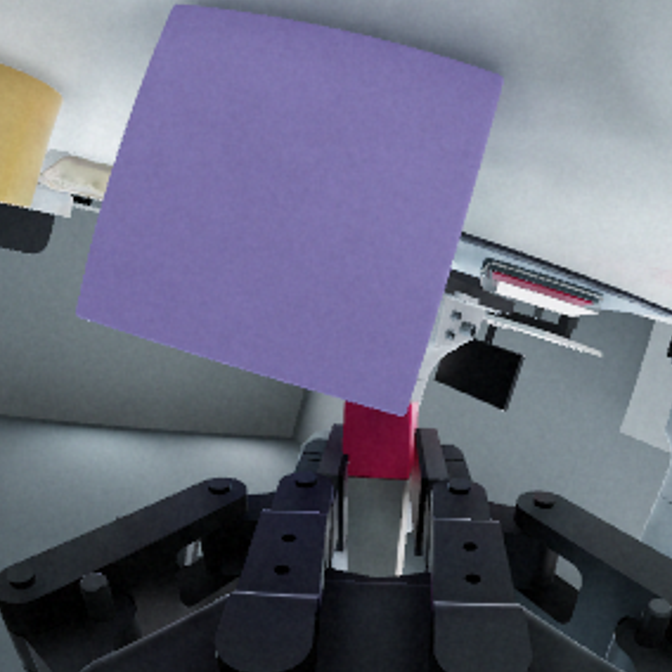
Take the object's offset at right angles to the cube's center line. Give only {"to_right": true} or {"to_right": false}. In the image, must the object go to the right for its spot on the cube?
{"to_right": false}
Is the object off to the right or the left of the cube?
It's off to the right.
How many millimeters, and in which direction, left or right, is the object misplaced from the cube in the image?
34 mm, right
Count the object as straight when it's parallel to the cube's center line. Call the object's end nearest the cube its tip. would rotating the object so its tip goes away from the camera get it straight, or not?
no
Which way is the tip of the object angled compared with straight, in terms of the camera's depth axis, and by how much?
Away from the camera, 12°
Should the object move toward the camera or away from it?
toward
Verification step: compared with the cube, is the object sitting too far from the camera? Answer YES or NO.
YES
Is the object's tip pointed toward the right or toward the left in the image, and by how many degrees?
Toward the left, 14°
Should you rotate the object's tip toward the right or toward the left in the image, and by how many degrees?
Toward the right, 14°
